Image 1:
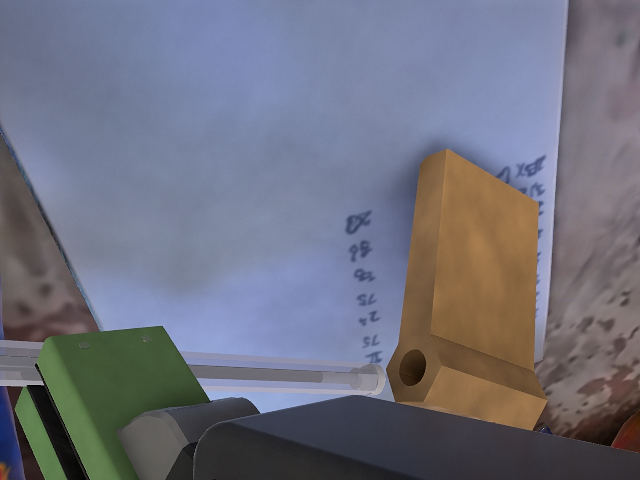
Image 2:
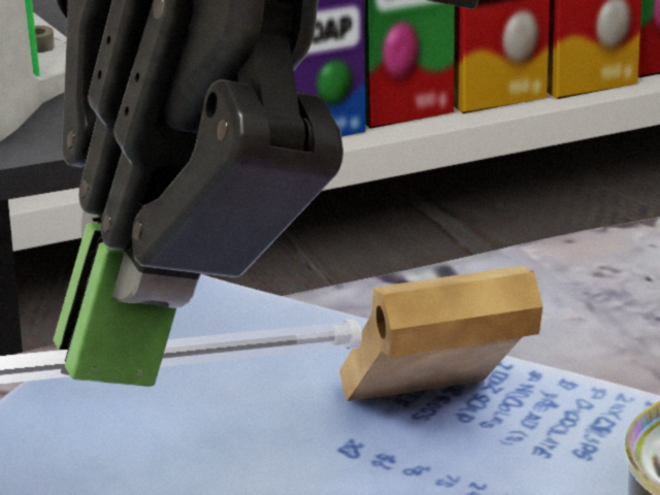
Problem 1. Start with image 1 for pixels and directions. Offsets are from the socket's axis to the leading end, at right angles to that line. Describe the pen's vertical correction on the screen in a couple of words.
Move it up
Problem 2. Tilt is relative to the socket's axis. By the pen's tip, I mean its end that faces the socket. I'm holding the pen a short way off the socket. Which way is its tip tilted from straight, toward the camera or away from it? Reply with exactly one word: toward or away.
away
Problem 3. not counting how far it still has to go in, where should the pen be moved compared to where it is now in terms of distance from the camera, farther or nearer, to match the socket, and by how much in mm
nearer, 2.3 mm
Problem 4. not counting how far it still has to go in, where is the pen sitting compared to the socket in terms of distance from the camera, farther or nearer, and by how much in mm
farther, 2.3 mm
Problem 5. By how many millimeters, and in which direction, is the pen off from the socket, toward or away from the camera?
2.3 mm away from the camera
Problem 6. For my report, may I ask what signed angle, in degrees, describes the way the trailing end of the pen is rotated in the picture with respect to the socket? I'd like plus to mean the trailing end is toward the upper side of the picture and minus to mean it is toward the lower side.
-10°
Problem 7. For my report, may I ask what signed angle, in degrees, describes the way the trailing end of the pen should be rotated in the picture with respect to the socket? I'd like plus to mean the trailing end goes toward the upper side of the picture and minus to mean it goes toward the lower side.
+10°
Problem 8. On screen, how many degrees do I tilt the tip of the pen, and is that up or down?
10°, down
